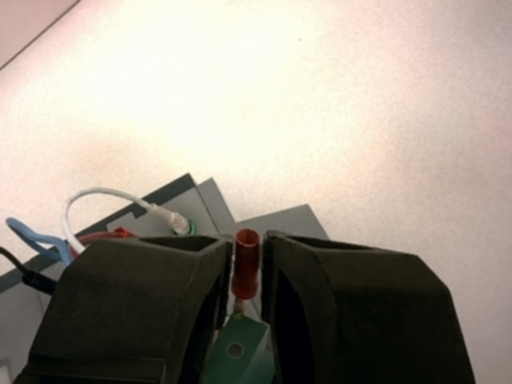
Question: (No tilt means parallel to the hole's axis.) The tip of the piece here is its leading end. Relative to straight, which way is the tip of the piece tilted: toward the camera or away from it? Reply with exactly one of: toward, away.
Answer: away
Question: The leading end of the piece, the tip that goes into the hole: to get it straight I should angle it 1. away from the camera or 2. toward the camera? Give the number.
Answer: 2
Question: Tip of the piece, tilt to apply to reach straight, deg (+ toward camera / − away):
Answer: 3°
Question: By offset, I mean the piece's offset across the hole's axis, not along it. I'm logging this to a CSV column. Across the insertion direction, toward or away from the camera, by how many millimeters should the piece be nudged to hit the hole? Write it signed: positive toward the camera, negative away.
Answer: 9.9
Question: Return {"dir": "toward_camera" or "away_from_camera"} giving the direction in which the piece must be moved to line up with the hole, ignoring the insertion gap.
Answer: {"dir": "toward_camera"}
